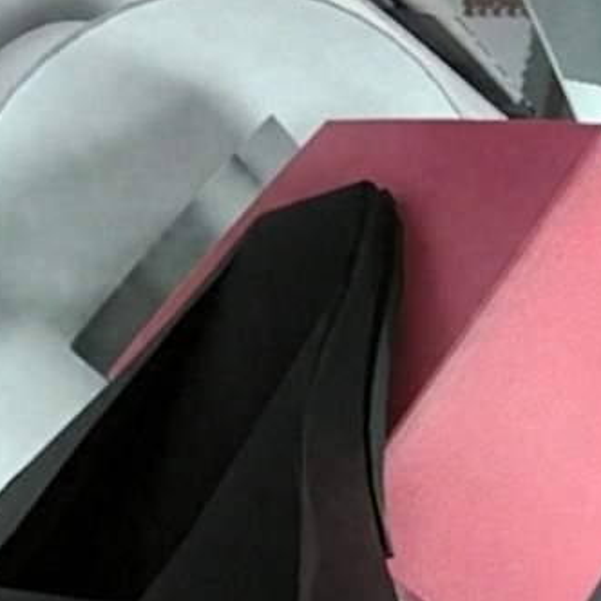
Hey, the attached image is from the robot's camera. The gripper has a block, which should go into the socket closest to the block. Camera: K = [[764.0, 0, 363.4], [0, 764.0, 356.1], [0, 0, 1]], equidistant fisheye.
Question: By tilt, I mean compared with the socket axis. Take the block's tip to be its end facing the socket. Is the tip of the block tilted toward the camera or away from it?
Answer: toward
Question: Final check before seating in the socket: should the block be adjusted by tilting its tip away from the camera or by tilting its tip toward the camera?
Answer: It should be adjusted by tilting its tip 3.5° away from the camera.
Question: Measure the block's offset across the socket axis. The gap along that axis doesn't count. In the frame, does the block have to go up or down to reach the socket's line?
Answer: It has to go up in the frame.
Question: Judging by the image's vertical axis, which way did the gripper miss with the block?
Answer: Down
